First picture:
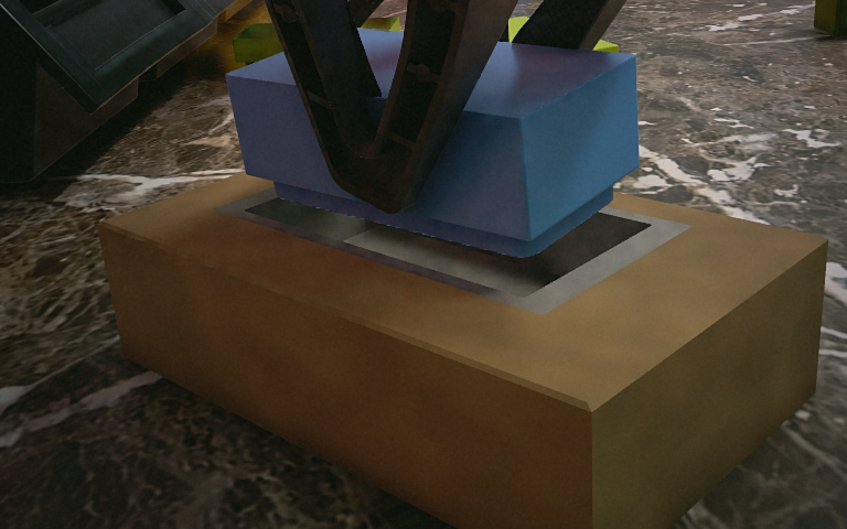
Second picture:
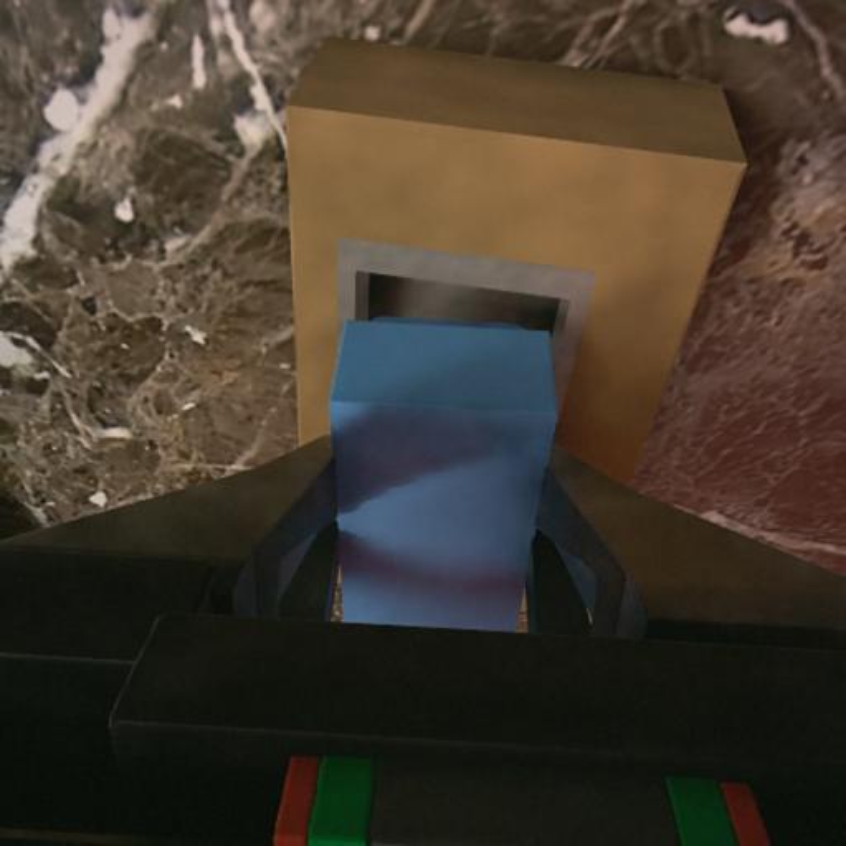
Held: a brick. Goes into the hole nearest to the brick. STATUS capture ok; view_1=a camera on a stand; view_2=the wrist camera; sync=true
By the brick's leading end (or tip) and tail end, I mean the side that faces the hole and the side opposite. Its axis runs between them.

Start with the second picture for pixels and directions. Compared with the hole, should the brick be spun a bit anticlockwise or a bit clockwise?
clockwise
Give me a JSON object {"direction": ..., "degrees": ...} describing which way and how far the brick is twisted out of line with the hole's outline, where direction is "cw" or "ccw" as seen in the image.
{"direction": "ccw", "degrees": 2.6}
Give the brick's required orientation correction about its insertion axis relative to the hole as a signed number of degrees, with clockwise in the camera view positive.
2.6°
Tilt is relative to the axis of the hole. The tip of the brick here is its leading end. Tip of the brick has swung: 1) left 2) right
1
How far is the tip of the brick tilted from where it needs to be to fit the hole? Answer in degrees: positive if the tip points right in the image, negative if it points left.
-4.2°
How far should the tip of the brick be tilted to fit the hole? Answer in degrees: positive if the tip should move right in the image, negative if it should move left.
+4.2°
